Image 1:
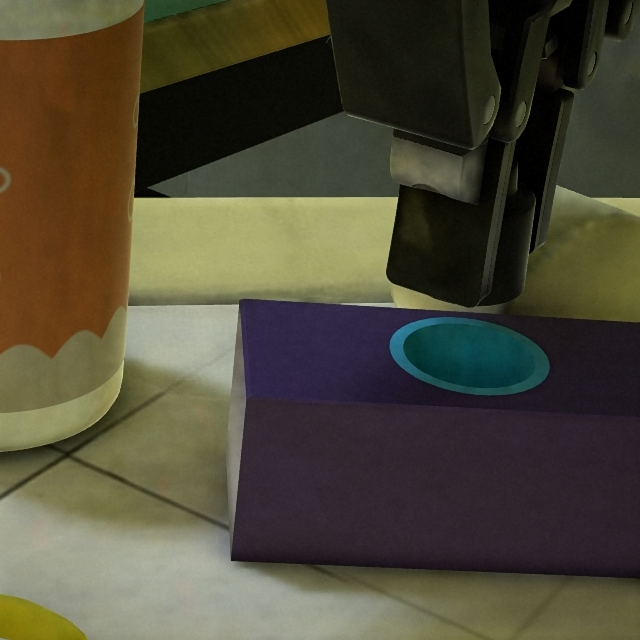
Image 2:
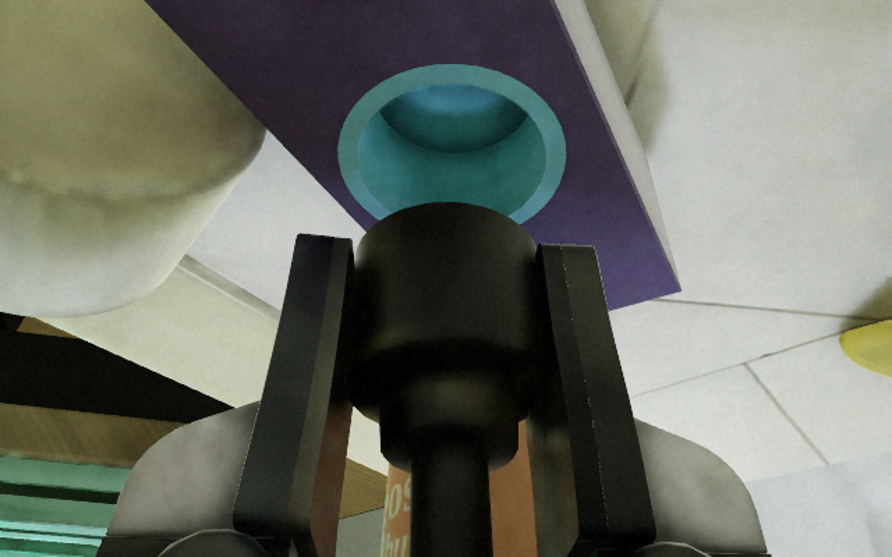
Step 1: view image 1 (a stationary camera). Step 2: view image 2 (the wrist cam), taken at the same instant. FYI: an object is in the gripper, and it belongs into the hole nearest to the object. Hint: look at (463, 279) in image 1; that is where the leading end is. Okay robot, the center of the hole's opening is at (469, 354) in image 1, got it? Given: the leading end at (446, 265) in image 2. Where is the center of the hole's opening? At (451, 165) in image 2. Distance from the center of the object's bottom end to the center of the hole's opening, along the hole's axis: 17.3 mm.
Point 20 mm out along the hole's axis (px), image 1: (482, 273)
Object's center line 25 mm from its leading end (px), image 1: (479, 173)
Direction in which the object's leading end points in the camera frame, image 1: [-0.10, 0.88, 0.47]
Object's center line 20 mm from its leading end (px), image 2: (444, 386)
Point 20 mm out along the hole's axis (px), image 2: (447, 260)
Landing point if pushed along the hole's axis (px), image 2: (450, 185)
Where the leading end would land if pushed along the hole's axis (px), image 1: (452, 348)

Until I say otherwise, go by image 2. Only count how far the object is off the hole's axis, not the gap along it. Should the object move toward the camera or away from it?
toward

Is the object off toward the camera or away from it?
away

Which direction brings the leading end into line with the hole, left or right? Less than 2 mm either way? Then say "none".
none

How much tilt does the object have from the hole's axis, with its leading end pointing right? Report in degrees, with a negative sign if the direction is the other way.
-1
